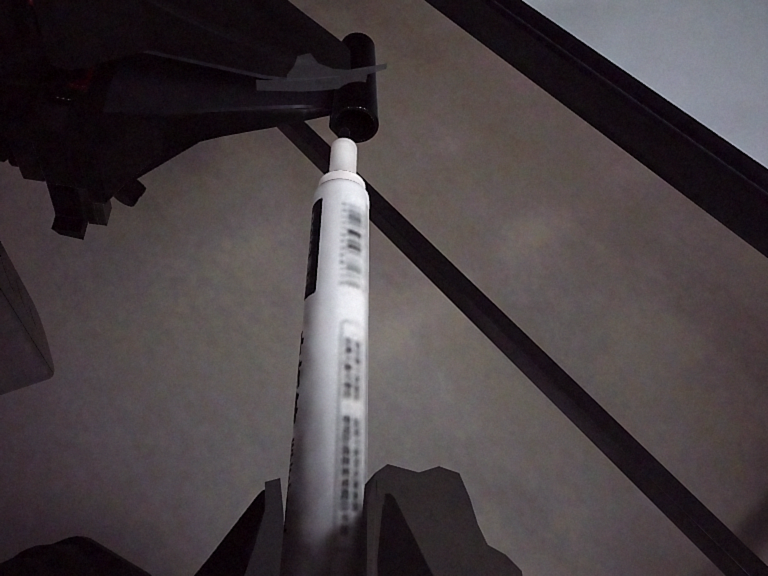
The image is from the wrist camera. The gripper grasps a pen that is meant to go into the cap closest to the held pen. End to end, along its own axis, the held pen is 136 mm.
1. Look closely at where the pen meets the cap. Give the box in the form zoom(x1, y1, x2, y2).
zoom(280, 80, 420, 220)
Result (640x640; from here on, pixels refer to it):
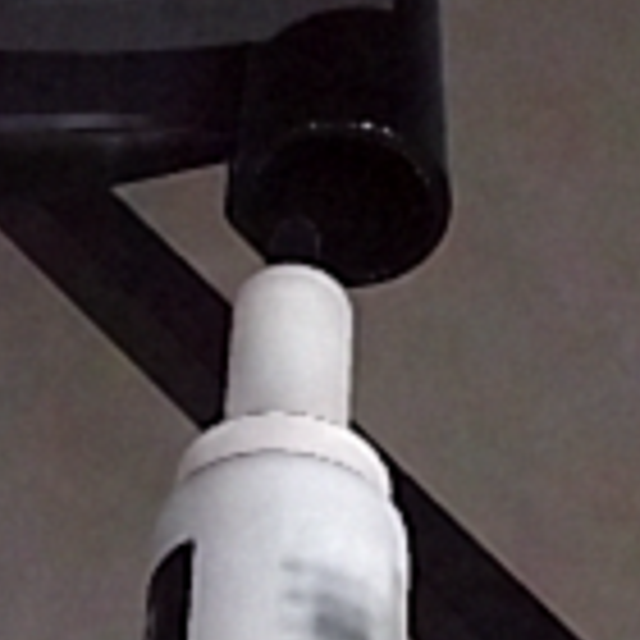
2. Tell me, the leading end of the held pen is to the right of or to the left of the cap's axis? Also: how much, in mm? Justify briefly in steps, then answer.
Leading end at (296, 222), cap at (341, 209)
Gap along the axis ≈ 1.6 mm
Pushed straight in, it lands at (297, 205)
Its miss has a component of 44.7 px to the left
Scale that way ≈ 15.41 px/mm
Offset = 44.7 / 15.41 = 2.9 mm
Final answer: 2.9 mm left
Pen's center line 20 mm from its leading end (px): (285, 452)
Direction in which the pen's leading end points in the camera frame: [-0.01, -0.85, 0.52]
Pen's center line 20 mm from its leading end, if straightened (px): (285, 458)
